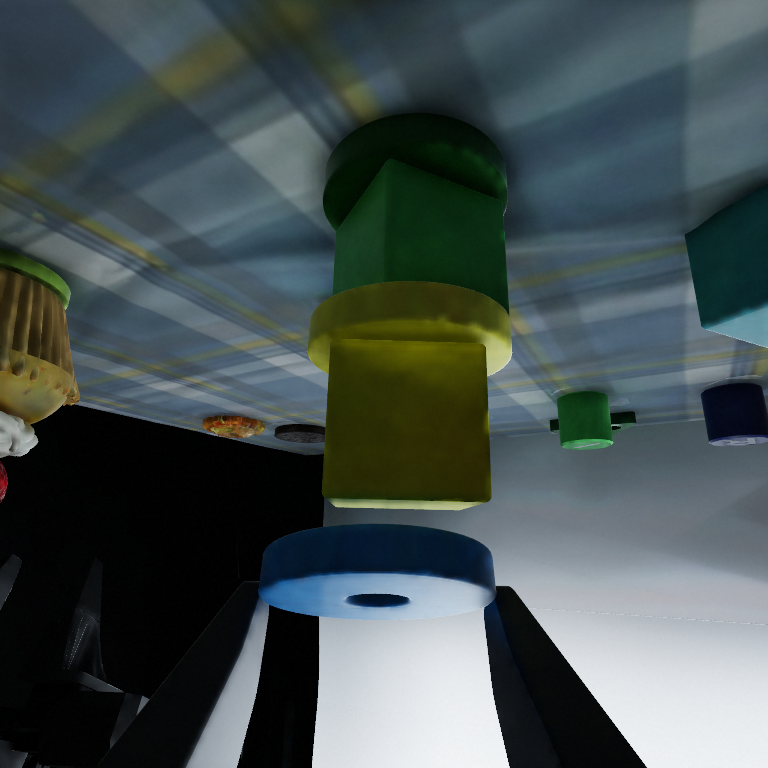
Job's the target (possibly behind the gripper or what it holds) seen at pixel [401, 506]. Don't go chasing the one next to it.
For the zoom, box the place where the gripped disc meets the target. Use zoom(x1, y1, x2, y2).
zoom(180, 350, 570, 740)
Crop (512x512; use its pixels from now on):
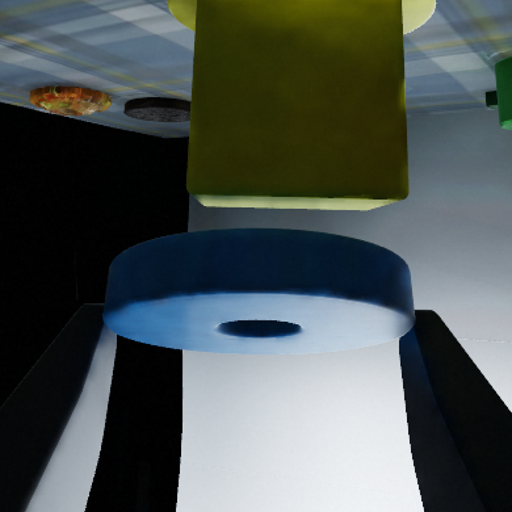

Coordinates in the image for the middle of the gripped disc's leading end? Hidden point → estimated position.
(259, 274)

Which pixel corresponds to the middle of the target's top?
(290, 204)

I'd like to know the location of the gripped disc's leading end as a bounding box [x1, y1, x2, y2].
[110, 226, 409, 307]

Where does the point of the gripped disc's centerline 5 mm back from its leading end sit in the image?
(259, 309)

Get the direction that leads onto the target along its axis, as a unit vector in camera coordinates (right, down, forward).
[0.02, -0.95, 0.30]

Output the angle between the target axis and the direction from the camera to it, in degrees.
86

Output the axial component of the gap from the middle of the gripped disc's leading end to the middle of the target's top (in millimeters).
10.2

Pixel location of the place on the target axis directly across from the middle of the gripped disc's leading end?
(290, 274)

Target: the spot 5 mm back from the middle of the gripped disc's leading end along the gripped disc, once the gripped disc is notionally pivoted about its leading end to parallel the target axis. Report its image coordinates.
(259, 310)

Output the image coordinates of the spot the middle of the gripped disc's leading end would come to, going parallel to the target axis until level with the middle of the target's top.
(261, 204)

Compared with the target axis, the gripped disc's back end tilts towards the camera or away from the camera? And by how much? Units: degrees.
16° towards

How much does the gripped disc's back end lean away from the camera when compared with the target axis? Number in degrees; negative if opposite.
-16

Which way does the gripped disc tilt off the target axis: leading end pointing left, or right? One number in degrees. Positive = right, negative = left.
-1
